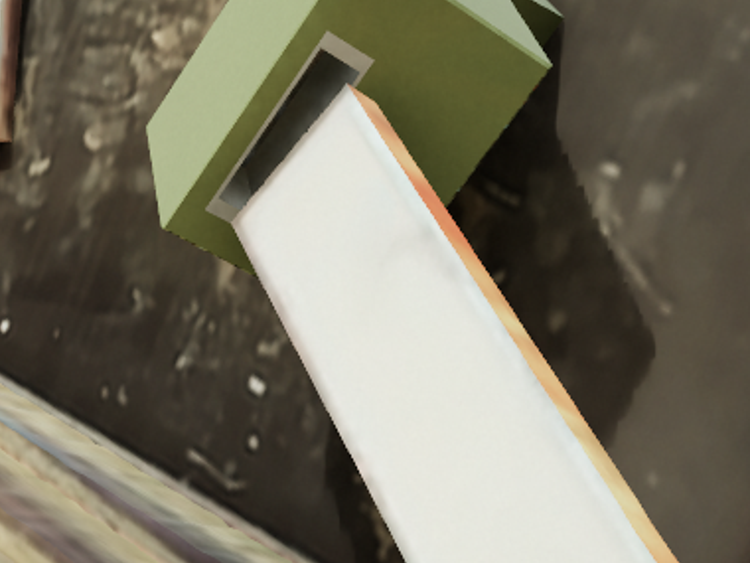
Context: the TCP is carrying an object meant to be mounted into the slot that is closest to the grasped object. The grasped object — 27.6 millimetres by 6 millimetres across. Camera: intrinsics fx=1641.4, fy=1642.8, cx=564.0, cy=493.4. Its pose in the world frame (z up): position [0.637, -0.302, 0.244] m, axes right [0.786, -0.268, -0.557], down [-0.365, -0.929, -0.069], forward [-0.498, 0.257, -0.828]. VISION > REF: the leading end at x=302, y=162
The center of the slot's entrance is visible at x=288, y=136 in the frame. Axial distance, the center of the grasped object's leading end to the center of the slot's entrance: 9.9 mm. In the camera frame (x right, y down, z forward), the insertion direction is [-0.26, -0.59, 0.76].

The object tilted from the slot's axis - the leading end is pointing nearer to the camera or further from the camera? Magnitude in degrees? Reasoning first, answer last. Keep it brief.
If it were straight, the object would be seen about 27° from end-on
It's seen about 38° from end-on
Its rear end leans 38 - 27 = 11° further from the camera, so its leading end points nearer to the camera
Answer: nearer, 11°
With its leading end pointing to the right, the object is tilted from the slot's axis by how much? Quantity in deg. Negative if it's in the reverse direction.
-8
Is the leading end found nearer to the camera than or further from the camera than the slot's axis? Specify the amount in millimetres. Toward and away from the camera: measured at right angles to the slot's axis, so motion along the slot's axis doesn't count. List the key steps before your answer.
Leading end at x=302, y=162, slot at x=288, y=136
Gap along the axis ≈ 9.9 mm
Pushed straight in, it lands at x=293, y=134
Its miss has a component of 0.4 px nearer to the camera
Scale that way ≈ 6.08 px/mm
Offset = 0.4 / 6.08 = 0.1 mm
Answer: nearer, 0.1 mm
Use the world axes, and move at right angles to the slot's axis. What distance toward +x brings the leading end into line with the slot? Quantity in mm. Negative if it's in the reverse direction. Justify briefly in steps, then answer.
Move to the right ≈ -0.8 mm, along [0.81, 0.04, -0.59]
Move further from the camera ≈ 0.1 mm, along [-0.46, -0.58, -0.67]
x: -0.8 × 0.81 + 0.1 × -0.46 = -0.7 mm
Answer: -0.7
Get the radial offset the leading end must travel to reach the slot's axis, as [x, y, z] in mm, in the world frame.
[-0.7, -0.1, 0.5]
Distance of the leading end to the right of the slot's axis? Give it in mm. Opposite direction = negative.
0.8
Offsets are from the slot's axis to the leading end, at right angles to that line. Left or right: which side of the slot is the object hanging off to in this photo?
right
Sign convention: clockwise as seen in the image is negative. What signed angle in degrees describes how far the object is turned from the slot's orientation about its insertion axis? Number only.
-5
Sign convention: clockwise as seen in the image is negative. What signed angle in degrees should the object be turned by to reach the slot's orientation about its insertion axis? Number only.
5
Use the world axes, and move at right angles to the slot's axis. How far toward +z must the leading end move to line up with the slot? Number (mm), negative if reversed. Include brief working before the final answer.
Move to the right ≈ -0.8 mm, along [0.81, 0.04, -0.59]
Move further from the camera ≈ 0.1 mm, along [-0.46, -0.58, -0.67]
z: -0.8 × -0.59 + 0.1 × -0.67 = 0.4 mm
Answer: 0.4
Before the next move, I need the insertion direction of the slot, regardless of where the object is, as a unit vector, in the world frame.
[-0.37, 0.82, -0.45]
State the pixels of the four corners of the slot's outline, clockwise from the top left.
x=320, y=47, x=360, y=72, x=257, y=219, x=217, y=198
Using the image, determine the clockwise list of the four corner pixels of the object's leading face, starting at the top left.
x=346, y=83, x=375, y=102, x=260, y=238, x=230, y=222
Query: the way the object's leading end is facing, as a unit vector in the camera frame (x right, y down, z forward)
[-0.42, -0.68, 0.61]
